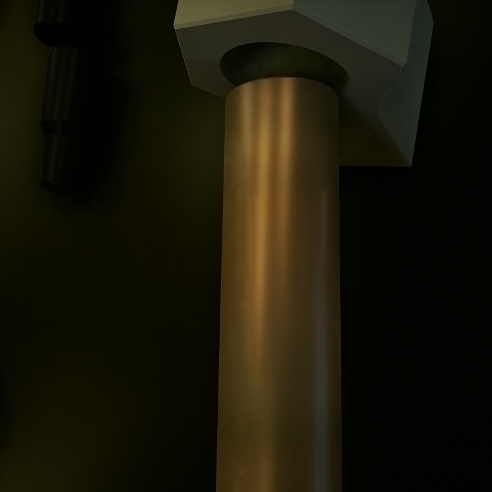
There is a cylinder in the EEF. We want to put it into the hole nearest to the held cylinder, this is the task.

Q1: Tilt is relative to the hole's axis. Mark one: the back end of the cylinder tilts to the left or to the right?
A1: right
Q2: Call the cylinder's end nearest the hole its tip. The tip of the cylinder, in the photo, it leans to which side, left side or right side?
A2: left
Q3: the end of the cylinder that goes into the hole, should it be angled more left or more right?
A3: right
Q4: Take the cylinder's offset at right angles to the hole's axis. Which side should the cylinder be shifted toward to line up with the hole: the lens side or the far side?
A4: the lens side
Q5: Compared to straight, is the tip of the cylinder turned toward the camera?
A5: No
